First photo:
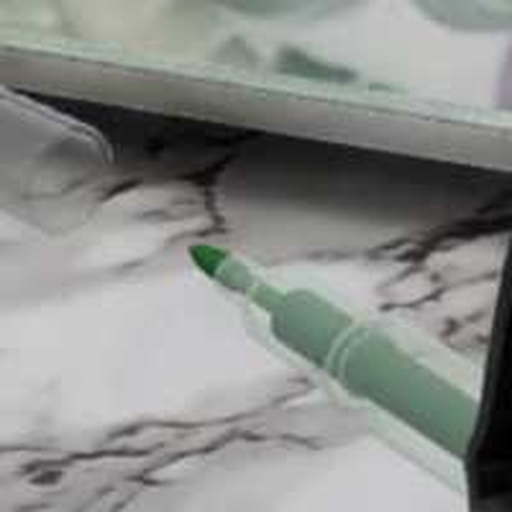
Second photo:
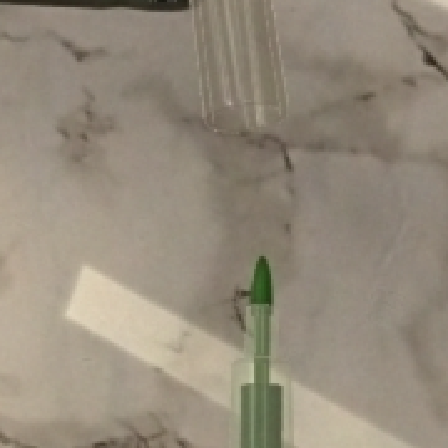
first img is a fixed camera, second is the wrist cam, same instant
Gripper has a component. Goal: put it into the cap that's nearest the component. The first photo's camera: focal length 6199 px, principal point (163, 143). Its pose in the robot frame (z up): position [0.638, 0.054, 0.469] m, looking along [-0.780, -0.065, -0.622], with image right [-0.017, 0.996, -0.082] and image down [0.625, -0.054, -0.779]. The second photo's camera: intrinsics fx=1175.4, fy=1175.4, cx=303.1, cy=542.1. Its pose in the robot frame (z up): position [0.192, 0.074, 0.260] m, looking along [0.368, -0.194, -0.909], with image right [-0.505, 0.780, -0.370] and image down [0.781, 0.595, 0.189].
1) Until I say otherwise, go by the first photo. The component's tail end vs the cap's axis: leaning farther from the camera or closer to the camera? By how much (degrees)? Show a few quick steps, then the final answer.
If it were straight, the component would be seen about 48° from end-on
It's seen about 42° from end-on
Its tail end leans 48 - 42 = 6° closer to the camera, so its leading end points farther from the camera
=> 6° closer
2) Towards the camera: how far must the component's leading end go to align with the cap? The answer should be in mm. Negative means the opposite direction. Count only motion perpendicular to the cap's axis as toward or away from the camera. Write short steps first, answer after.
The first photo: leading end at (191, 247), cap at (69, 181)
The second photo: leading end at (262, 255), cap at (246, 118)
Let g be the gap along the axis, d the offset away from the first photo's camera, and s the offset downward in the first photo
s ≈ 0.5 mm
In the first photo it looks 12.1 mm out along the axis: 0.73 g + 0.68 d = 12.1
In the second photo it looks -0.4 mm across the axis (right is positive): 0.9 d - 0.43 s = -0.4
Solving: g = 16.8 mm, d = -0.2 mm
=> -0.2
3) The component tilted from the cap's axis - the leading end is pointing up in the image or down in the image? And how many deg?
5° up
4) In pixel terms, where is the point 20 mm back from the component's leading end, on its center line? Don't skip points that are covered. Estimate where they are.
(321, 333)
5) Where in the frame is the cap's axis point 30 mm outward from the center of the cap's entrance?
(298, 294)
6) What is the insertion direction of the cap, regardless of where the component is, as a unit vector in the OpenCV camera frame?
[-0.67, -0.32, 0.67]
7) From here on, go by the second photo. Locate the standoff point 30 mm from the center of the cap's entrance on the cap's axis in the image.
(280, 361)
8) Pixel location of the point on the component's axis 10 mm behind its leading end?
(262, 337)
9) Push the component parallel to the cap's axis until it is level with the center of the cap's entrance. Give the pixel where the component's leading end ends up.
(243, 119)
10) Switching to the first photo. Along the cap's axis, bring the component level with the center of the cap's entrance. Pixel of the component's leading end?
(65, 185)
